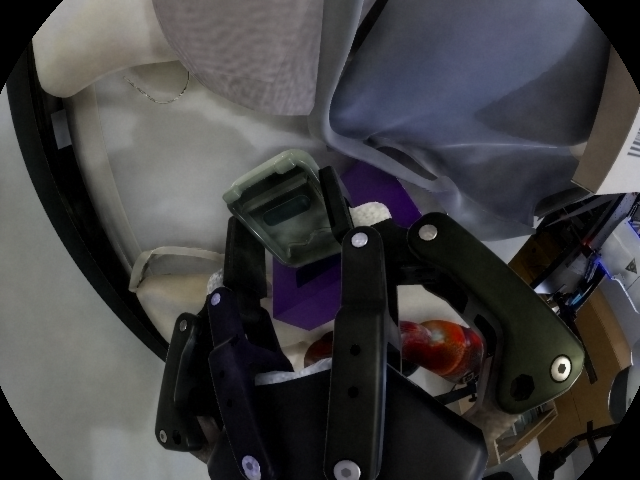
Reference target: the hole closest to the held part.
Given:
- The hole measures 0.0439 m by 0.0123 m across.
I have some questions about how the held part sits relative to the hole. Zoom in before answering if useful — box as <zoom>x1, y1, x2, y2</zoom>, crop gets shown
<zoom>150, 90, 410, 350</zoom>
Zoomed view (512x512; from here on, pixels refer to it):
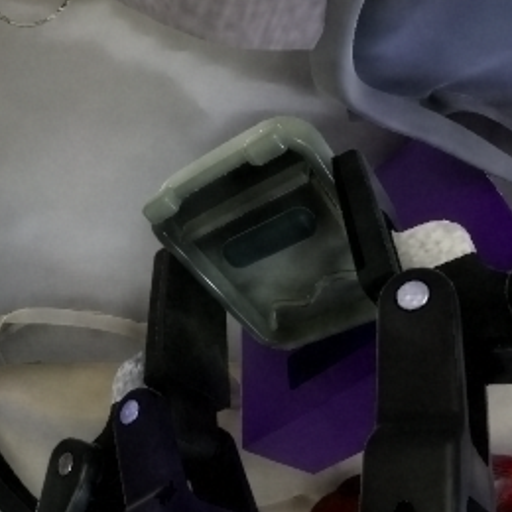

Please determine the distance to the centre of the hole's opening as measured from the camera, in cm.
12.9 cm

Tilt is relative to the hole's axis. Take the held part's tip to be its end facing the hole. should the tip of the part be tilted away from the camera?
no

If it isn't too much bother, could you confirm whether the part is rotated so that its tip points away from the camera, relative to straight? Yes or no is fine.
Yes

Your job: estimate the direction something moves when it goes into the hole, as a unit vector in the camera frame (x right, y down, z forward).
[0.65, 0.47, 0.59]

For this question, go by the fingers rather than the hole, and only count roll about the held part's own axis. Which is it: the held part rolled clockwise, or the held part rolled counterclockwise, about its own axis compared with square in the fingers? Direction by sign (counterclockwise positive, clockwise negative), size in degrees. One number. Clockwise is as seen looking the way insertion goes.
-5

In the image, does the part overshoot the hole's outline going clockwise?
Yes.

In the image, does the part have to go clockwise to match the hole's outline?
No.

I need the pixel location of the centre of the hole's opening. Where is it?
[345, 337]

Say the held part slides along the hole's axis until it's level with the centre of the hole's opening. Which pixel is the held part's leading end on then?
[348, 324]

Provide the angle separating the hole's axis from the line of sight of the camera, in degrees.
50

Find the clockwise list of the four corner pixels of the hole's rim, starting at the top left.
[286, 357], [405, 278], [416, 312], [289, 391]

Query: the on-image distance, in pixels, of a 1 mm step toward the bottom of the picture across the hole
3.7

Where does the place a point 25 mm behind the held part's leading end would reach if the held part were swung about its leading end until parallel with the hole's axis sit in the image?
[274, 273]

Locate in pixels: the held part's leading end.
[341, 319]

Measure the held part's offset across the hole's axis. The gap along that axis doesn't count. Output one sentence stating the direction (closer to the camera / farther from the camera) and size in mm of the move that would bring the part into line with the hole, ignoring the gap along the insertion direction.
Move it 1.8 mm closer to the camera.
